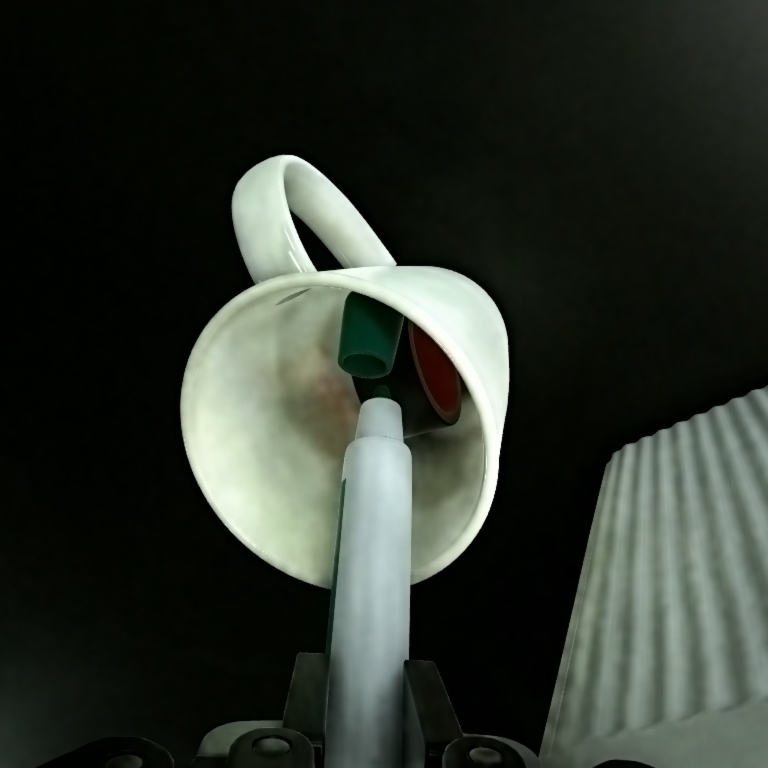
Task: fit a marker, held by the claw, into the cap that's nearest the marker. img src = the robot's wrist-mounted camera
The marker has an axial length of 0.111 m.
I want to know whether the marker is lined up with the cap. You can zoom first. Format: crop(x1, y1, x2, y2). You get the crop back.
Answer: crop(260, 270, 530, 540)
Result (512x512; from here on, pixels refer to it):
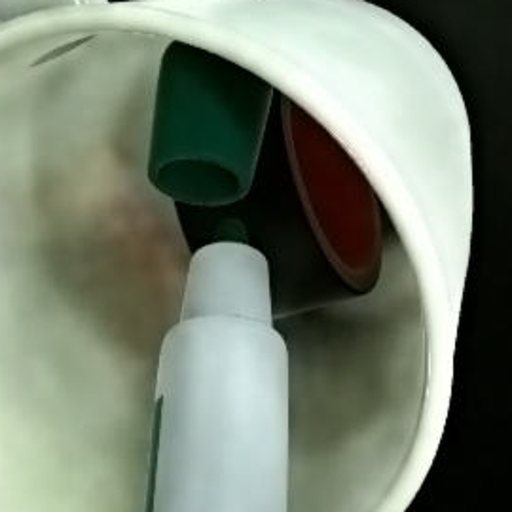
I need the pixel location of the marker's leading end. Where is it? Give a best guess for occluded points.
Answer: [231, 222]
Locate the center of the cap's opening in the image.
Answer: [198, 181]
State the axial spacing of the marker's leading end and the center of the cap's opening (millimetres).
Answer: 10 mm
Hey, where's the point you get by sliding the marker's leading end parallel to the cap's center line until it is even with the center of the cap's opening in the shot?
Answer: [242, 166]
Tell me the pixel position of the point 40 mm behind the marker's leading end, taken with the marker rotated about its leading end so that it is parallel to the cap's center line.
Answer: [182, 487]
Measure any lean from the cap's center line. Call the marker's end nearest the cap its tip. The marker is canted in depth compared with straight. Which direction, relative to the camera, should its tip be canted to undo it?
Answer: Toward the camera
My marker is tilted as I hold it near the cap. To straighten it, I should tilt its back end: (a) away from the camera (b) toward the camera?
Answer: a
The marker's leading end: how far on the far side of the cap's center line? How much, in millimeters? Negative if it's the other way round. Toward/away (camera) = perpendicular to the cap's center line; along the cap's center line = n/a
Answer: -7
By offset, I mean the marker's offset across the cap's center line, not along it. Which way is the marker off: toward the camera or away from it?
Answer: Toward the camera, 7 mm.
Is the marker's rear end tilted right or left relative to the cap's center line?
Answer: right
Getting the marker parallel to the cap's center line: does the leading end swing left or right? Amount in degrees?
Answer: right, 6°
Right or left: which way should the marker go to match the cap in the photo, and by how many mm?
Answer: Left, 6 mm
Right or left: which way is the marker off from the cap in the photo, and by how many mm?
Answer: Right, 6 mm
